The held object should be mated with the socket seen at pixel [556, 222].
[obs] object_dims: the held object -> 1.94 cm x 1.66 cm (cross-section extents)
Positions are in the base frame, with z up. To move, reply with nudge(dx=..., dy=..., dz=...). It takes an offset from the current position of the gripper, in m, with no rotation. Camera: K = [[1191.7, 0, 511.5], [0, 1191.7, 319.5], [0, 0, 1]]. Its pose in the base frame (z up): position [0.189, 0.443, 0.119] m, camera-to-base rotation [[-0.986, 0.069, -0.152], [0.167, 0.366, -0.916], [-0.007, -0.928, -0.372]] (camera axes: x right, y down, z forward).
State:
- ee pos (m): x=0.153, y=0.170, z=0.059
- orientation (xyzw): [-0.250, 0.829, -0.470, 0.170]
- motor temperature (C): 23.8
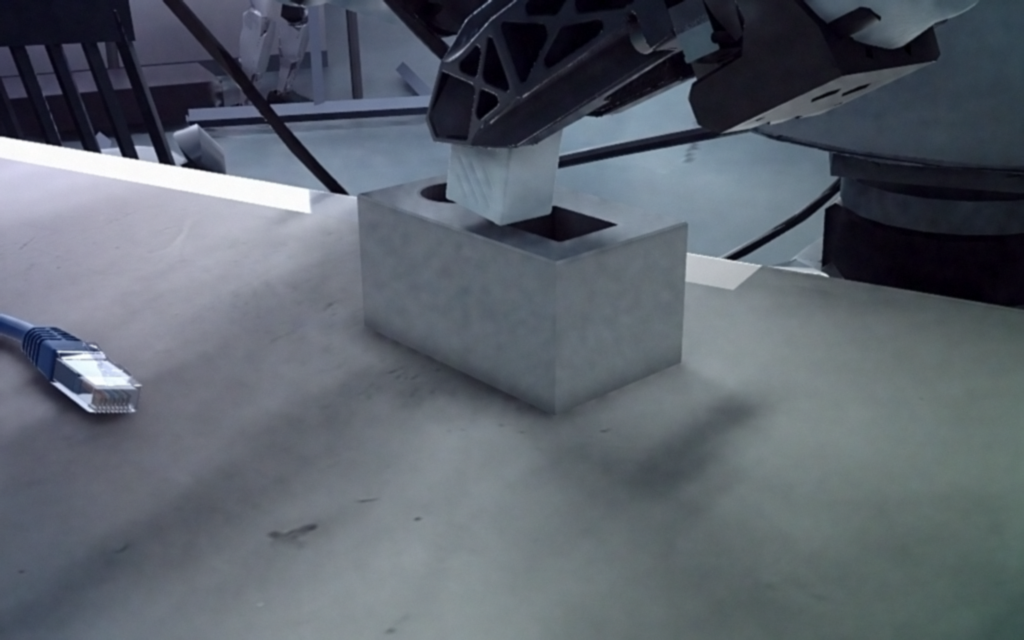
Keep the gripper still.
nudge(dx=0.000, dy=0.000, dz=0.000)
